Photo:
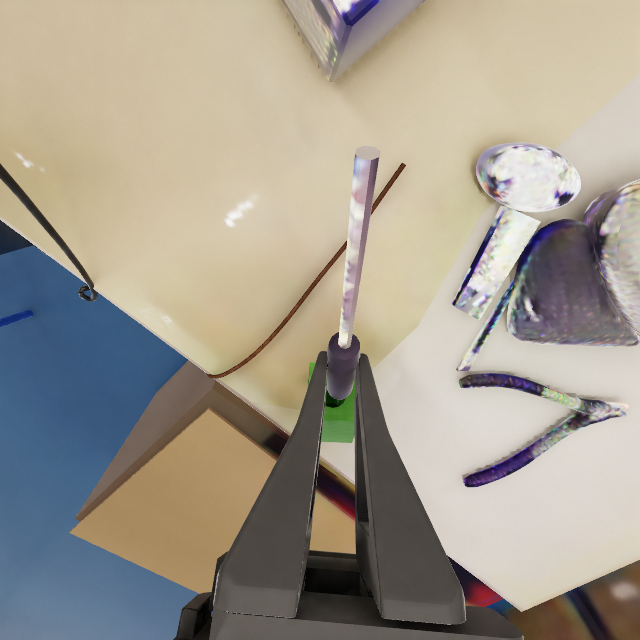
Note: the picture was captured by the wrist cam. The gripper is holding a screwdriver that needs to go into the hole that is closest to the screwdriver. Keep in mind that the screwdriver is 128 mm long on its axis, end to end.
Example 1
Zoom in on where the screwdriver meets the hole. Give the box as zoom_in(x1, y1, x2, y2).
zoom_in(270, 320, 380, 430)
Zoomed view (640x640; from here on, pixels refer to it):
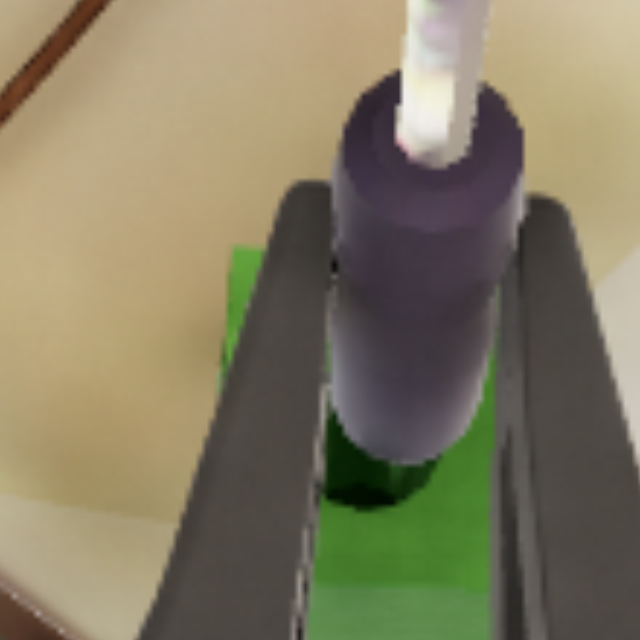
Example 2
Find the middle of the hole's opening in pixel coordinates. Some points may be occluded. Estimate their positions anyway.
[366, 433]
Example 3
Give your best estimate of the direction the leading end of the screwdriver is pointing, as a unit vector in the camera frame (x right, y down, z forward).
[0.01, 0.51, 0.86]
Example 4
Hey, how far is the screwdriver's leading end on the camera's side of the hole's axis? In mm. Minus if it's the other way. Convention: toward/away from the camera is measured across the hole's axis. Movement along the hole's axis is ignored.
0
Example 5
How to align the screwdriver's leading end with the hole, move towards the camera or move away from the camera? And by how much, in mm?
0 mm
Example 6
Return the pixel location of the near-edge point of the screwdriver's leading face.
[397, 469]
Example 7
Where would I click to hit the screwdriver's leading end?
[402, 403]
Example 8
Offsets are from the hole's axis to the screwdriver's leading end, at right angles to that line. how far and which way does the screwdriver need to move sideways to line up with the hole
3 mm left
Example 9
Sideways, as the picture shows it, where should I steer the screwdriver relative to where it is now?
Further left
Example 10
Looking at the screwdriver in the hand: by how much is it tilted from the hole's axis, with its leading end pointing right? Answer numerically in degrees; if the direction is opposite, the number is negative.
0
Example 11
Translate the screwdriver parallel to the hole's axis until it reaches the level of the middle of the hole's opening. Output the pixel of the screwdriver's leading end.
[399, 433]
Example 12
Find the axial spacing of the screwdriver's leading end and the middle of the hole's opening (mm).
7
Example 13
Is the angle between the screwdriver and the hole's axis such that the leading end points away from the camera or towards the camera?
Away
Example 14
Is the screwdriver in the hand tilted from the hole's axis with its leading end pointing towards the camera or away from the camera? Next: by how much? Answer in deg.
5 degrees away
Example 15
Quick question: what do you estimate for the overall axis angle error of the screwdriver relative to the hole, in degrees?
5
